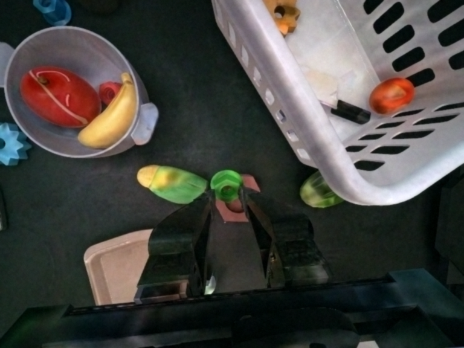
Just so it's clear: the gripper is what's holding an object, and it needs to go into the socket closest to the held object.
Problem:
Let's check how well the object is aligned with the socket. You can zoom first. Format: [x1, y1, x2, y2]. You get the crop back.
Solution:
[160, 140, 270, 250]
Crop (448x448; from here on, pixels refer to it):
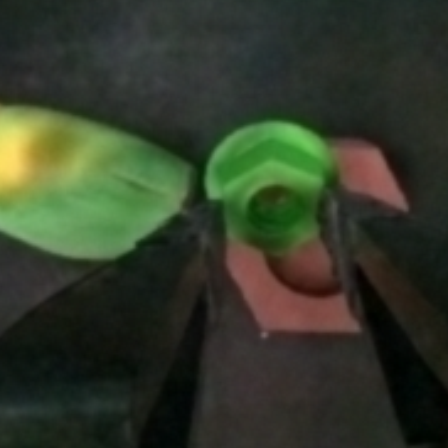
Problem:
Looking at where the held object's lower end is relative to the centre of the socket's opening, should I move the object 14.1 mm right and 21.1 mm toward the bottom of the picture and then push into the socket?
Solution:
No. Swing the object's tail end 21° toward the top of the picture, pivoting on its leading end. Then make that move, and guide it straight in.
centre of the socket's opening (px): (320, 240)
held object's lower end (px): (272, 181)
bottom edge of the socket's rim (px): (320, 297)
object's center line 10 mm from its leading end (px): (274, 202)
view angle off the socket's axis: 15°
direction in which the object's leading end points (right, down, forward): [-0.07, -0.44, 0.90]
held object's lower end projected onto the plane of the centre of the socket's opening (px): (271, 168)
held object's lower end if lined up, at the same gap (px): (328, 263)
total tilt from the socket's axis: 21°
